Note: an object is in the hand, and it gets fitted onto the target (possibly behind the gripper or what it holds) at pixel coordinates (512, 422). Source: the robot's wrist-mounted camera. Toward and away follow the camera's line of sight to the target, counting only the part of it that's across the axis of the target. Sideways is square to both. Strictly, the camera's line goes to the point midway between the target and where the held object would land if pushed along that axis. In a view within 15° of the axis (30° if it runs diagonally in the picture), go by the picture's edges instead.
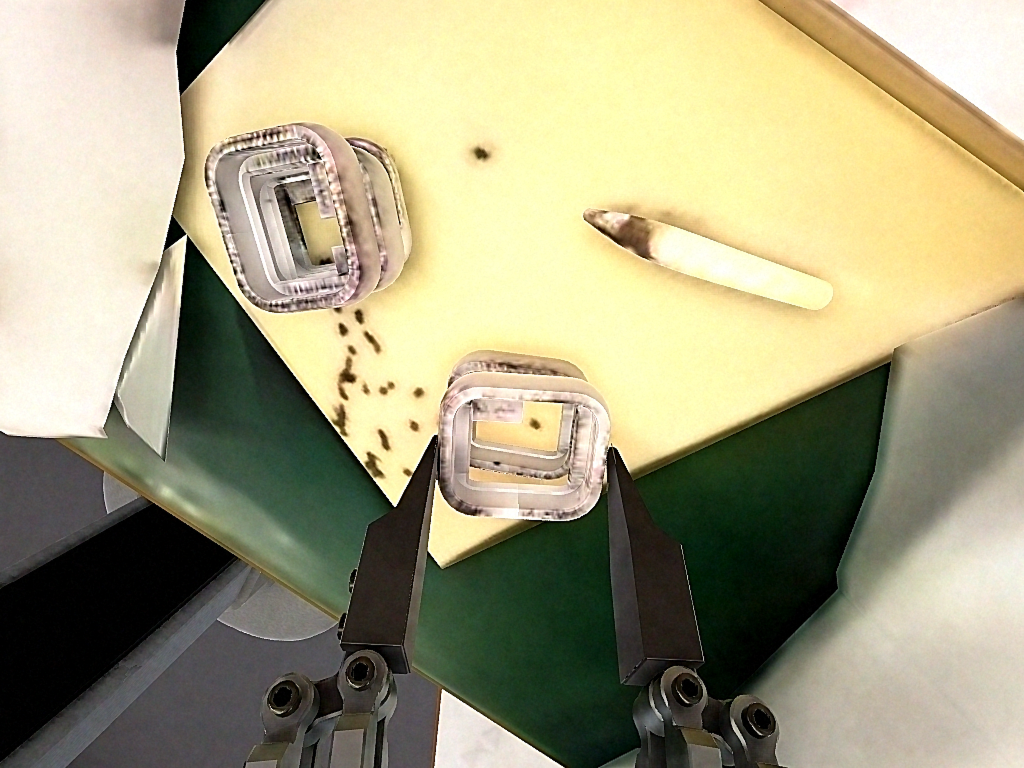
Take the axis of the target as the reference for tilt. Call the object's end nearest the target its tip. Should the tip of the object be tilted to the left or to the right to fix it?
The tip should be tilted to the right.
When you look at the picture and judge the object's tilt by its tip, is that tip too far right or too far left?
The tip is too far left.
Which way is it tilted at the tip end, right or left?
left
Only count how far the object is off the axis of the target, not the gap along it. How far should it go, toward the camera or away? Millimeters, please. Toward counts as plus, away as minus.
-5 mm
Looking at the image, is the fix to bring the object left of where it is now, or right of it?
The fix is to bring it left.
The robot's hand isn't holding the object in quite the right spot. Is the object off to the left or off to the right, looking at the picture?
It's off to the right.
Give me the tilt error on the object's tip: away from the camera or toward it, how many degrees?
Away from the camera, 7°
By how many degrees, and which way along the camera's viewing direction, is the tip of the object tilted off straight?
7° away from the camera
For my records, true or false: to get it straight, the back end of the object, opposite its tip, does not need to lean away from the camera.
False
